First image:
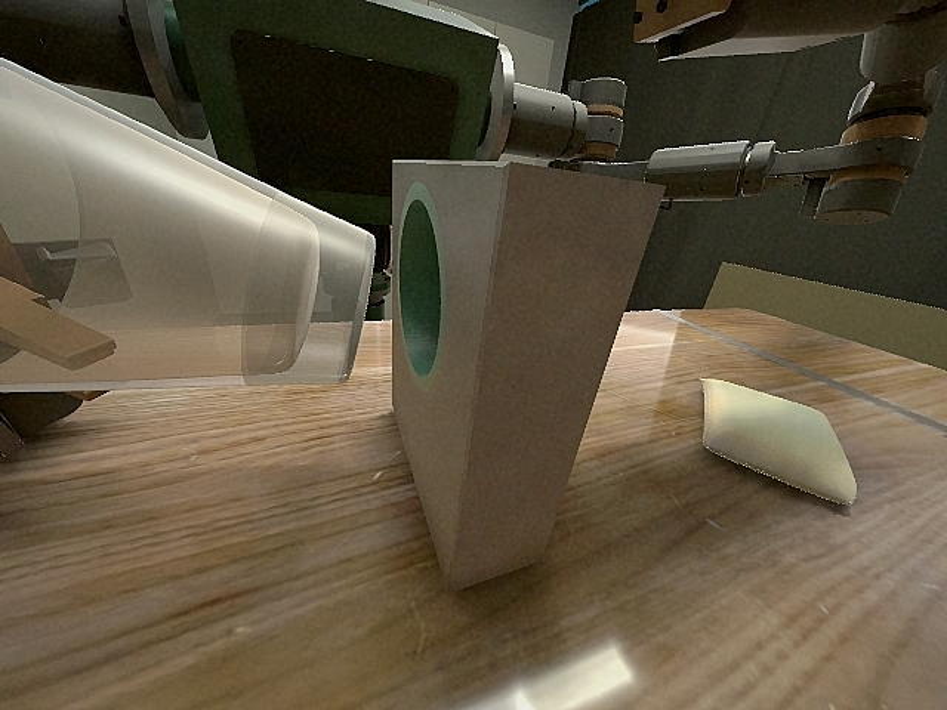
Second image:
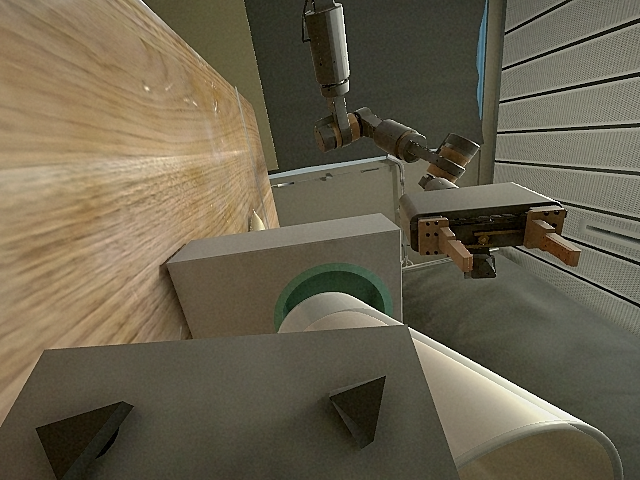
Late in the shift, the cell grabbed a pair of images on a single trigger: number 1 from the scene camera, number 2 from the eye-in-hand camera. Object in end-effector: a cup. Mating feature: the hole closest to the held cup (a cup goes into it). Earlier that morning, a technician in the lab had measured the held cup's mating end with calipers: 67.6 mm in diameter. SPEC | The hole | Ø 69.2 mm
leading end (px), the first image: (360, 310)
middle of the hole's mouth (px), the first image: (415, 292)
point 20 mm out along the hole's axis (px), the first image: (363, 292)
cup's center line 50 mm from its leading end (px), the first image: (208, 278)
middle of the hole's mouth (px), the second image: (334, 317)
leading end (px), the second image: (325, 338)
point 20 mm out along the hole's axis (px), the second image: (338, 337)
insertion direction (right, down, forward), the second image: [-0.09, -0.34, 0.94]
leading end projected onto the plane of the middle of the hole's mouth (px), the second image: (321, 315)
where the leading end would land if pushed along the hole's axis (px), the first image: (413, 309)
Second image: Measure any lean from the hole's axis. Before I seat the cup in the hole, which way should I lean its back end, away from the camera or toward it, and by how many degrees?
Away from the camera, by 5 degrees.
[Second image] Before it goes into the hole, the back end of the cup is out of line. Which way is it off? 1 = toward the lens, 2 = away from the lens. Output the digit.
1
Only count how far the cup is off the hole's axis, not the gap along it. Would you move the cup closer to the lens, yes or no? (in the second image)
No
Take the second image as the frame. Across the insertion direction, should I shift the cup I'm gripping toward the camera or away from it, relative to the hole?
I should shift it away from the camera.
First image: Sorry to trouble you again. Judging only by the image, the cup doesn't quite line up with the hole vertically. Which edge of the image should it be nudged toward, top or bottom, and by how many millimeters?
Top, 6.8 mm
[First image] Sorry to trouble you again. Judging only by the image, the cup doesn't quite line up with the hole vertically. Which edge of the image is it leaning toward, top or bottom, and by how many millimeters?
Bottom, 6.8 mm
